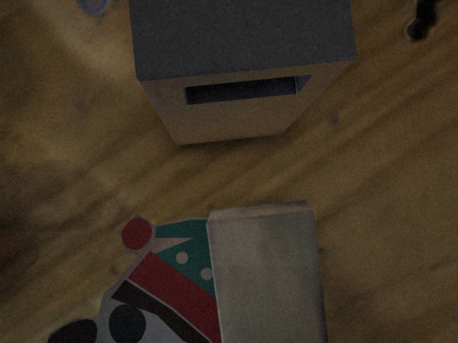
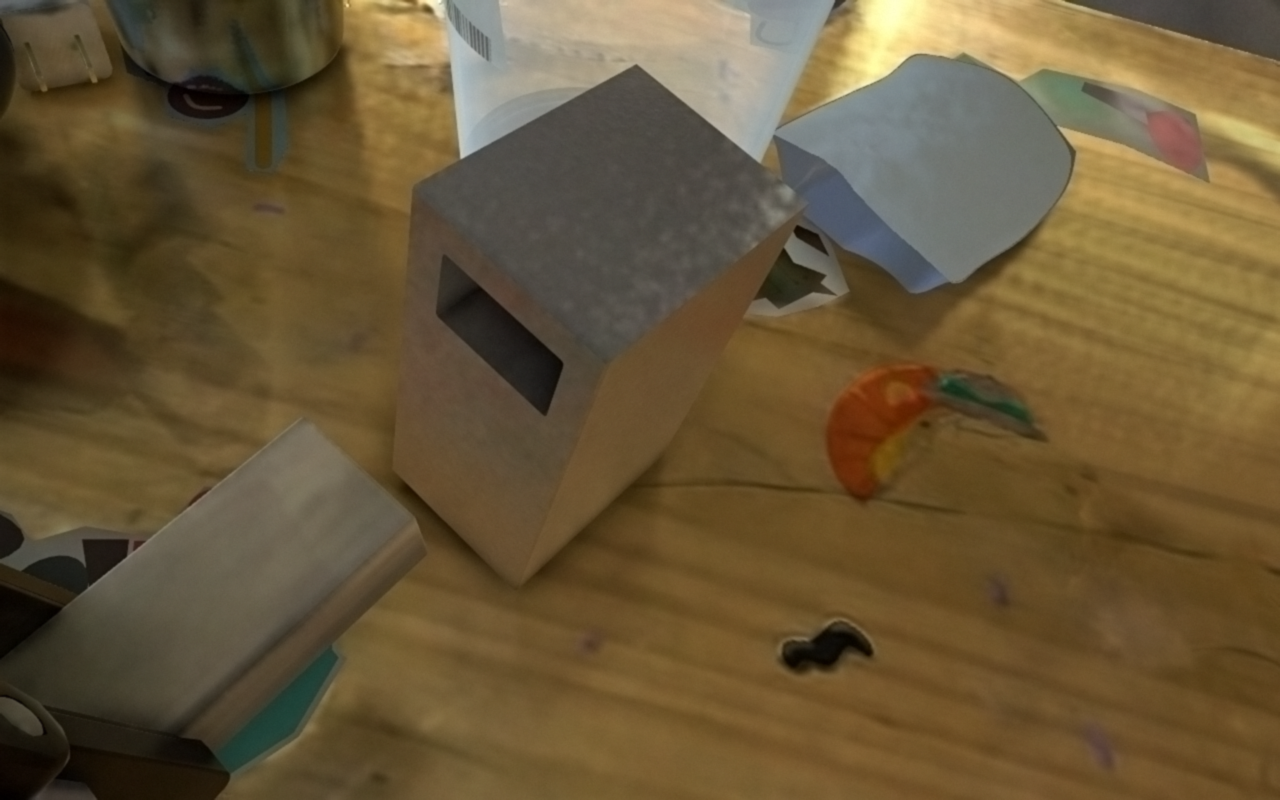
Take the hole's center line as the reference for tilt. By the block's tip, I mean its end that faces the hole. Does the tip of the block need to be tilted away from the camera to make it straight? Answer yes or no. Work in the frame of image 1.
yes

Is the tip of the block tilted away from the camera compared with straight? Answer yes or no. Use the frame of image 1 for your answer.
no

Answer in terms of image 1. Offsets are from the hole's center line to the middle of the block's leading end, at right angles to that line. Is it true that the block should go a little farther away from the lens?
No

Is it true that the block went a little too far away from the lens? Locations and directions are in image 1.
Yes
